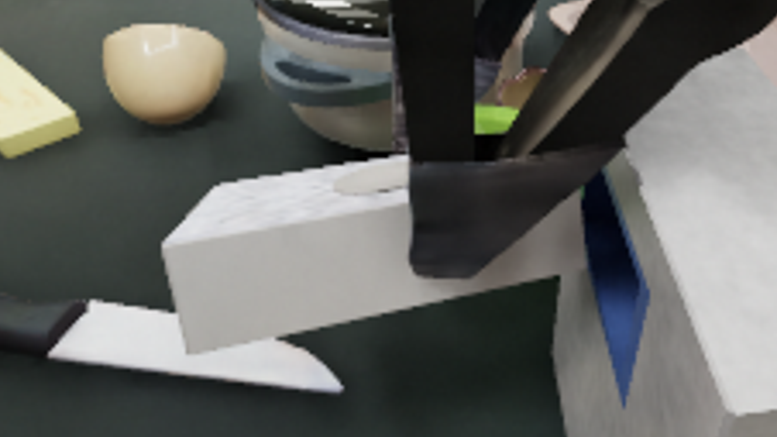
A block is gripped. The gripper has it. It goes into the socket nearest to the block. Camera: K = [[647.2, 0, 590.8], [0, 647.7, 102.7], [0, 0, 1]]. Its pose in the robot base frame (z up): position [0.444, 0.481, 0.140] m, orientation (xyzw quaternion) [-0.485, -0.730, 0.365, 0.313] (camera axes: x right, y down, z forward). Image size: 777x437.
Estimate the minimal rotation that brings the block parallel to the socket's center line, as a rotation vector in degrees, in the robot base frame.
[-4, -2, -6]
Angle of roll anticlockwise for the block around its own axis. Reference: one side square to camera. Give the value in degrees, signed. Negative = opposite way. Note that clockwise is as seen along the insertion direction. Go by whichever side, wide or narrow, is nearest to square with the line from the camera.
-19
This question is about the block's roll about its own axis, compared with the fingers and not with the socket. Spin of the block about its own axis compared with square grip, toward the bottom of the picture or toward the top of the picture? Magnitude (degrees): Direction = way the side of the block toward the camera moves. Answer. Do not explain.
Up, 17°
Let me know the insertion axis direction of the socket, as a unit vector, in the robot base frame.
[-0.51, 0.86, 0.00]
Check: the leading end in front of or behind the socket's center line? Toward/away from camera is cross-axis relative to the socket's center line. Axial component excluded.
Behind
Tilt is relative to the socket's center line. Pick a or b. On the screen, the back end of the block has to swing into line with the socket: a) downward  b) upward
b
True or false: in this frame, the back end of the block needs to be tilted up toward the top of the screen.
True
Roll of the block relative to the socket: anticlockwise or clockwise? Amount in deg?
Anticlockwise, 24°
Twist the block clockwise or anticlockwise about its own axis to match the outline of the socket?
Clockwise
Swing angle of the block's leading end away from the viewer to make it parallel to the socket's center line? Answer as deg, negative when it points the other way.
-1
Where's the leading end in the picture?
x=561, y=193
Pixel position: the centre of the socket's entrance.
x=604, y=247
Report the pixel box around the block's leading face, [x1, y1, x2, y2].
[539, 133, 588, 269]
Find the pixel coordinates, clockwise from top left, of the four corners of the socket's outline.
x=590, y=134, x=640, y=283, x=620, y=379, x=579, y=222
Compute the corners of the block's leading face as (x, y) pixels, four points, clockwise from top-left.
x=539, y=133, x=579, y=171, x=588, y=269, x=548, y=211
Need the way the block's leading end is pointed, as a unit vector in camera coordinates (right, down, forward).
[0.95, -0.14, 0.27]
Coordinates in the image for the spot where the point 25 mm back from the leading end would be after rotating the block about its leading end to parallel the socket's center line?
x=445, y=200
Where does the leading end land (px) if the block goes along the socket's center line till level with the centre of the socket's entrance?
x=588, y=192
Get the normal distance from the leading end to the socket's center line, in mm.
16.5 mm
